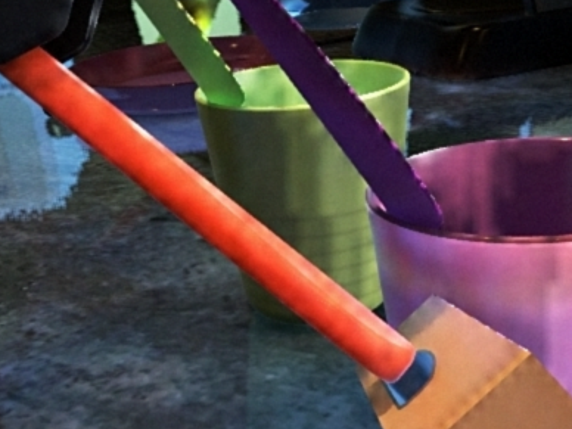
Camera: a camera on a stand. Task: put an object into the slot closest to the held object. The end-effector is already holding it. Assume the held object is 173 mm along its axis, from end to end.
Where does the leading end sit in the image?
(405, 367)
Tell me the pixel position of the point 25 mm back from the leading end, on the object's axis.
(282, 269)
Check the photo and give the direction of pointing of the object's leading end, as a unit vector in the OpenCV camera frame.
[0.78, 0.61, 0.12]
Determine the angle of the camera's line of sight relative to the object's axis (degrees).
78
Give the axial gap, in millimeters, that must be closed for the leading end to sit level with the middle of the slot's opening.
1.3 mm
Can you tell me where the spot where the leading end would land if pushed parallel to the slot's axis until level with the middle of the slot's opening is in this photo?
(411, 373)
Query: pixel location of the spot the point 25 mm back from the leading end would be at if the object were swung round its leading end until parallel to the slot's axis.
(296, 253)
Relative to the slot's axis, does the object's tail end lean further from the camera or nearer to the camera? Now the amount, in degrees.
0°
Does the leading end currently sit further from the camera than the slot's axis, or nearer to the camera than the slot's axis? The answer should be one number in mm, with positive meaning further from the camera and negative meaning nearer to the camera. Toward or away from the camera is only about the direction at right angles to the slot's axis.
-0.2
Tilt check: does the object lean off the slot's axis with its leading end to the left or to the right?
Right
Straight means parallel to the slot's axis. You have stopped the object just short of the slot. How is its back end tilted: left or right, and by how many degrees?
Left, 8°
